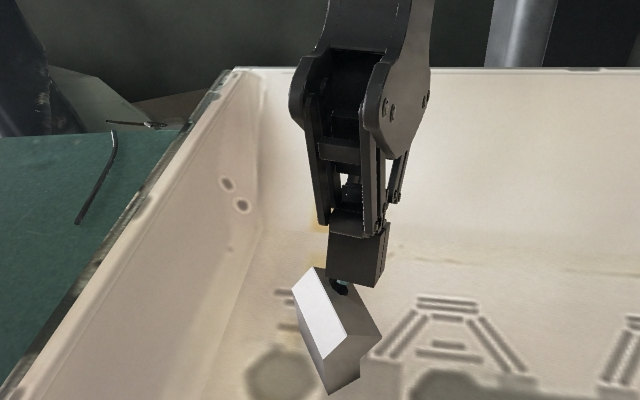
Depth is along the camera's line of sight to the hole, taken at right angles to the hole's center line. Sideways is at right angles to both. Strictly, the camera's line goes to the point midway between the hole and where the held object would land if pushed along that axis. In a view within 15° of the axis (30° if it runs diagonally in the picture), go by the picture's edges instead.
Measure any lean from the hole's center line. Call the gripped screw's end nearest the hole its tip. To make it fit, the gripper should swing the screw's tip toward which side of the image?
Left
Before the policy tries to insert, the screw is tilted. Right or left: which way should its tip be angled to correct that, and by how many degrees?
Left, 28 degrees
